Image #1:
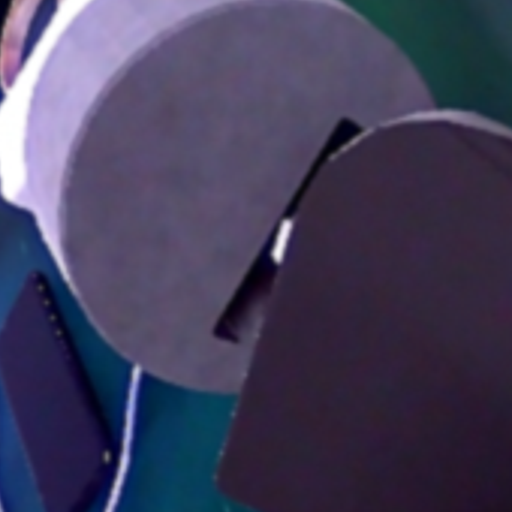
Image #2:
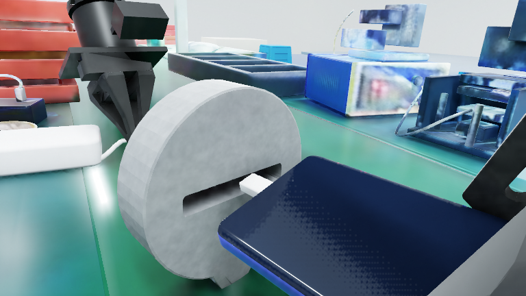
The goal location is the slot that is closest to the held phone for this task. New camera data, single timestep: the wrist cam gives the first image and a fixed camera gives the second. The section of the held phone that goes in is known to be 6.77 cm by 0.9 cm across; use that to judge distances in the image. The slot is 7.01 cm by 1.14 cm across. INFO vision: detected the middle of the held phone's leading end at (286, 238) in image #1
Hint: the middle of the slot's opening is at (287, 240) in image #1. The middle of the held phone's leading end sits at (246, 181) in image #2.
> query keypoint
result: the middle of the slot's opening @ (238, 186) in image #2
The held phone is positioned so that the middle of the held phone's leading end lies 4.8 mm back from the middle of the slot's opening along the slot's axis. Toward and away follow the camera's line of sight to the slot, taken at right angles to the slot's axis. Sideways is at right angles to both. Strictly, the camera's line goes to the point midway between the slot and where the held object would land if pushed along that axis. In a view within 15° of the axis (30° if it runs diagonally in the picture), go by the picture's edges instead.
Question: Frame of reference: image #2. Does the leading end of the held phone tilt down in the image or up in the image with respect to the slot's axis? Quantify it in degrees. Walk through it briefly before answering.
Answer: Leading end at (246, 181)
50 mm back along its center line: (322, 218)
If it were straight, that would be at (322, 219)
The difference has a component of 1.3 px up in the image
At about 2.27 px/mm, that's 1.3 / 2.27 = 0.6 mm
Its tail end leans asin(0.6 / 50) = 1° that way, so its leading end points down in the image
=> down, 1°
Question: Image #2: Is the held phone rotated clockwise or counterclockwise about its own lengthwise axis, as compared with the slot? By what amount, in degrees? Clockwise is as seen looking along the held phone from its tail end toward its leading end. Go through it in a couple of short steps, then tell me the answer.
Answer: Across its leading end, its midline runs from (239, 186) to (253, 176)
Matched to the slot, that would run from (238, 184) to (254, 178)
So it's rolled about 15° counterclockwise
=> counterclockwise, 15°
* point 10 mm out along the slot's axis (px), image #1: (304, 260)
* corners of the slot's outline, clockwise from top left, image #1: (343, 113), (373, 138), (241, 345), (208, 335)
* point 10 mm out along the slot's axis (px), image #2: (250, 193)
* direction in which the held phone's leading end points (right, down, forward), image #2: [-0.71, -0.26, 0.66]
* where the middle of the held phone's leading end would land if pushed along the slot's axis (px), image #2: (240, 178)
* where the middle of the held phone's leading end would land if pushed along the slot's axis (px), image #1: (277, 228)
